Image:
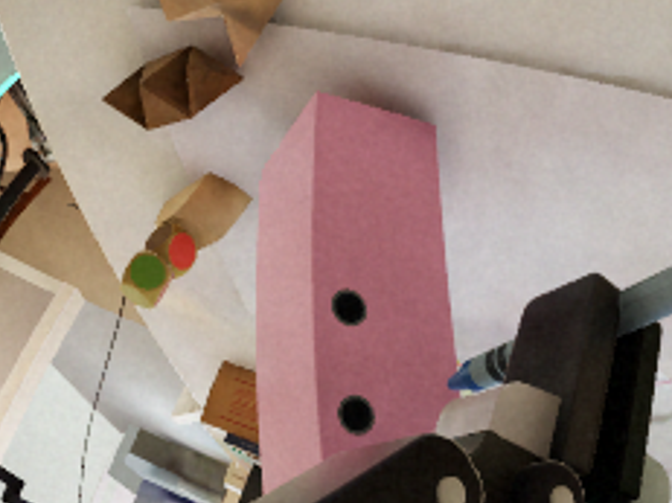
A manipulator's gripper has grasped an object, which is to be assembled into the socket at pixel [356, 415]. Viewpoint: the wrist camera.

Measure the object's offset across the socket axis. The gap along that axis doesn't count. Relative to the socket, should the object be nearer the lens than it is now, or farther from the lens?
Nearer
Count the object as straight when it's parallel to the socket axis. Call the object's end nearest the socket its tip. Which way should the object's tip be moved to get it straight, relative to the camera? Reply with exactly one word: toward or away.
away
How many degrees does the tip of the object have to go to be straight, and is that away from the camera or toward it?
5°, away from the camera
